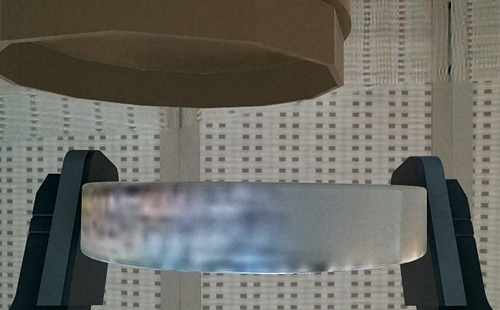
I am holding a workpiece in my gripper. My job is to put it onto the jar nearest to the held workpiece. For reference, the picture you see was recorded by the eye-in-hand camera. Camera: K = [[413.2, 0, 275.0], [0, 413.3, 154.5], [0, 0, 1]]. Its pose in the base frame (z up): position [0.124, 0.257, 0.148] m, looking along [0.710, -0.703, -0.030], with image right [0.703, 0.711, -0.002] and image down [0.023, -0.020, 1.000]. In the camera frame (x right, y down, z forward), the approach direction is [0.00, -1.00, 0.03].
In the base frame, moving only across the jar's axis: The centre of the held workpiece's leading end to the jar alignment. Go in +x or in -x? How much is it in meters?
-x, 0.022 m
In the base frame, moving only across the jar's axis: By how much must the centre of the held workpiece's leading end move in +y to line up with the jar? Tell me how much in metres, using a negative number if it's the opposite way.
-0.003
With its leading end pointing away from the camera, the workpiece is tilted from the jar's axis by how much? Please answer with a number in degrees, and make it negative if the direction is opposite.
+4
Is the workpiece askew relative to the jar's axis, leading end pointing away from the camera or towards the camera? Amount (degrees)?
Away, 4°
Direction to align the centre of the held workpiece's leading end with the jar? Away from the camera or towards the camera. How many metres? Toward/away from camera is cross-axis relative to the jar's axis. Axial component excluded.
Towards, 0.011 m
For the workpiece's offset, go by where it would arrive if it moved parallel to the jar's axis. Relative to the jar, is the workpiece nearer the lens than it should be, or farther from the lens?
Farther
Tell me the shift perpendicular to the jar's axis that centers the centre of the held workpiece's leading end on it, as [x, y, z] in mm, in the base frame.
[-22.4, -3.1, 0.0]
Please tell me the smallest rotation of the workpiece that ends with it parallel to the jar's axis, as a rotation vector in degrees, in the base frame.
[2, 3, 0]
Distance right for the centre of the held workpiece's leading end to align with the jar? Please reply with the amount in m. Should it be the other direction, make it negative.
-0.020
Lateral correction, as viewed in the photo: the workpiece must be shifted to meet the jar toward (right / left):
Left
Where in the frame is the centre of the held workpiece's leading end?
[257, 186]
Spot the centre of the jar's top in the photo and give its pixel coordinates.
[178, 85]
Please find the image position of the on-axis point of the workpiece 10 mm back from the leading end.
[257, 225]
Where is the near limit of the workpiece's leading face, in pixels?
[280, 181]
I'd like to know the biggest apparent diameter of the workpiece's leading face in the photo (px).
344 px
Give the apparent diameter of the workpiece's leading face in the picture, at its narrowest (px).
8 px
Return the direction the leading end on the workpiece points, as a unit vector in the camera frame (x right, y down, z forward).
[0.01, -1.00, 0.10]
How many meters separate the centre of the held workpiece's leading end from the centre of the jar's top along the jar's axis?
0.024 m
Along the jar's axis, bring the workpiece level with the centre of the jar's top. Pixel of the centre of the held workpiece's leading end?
[257, 95]
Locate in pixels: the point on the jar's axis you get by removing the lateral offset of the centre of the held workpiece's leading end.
[177, 189]
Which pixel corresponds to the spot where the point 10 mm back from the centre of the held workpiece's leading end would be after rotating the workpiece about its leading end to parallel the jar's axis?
[257, 225]
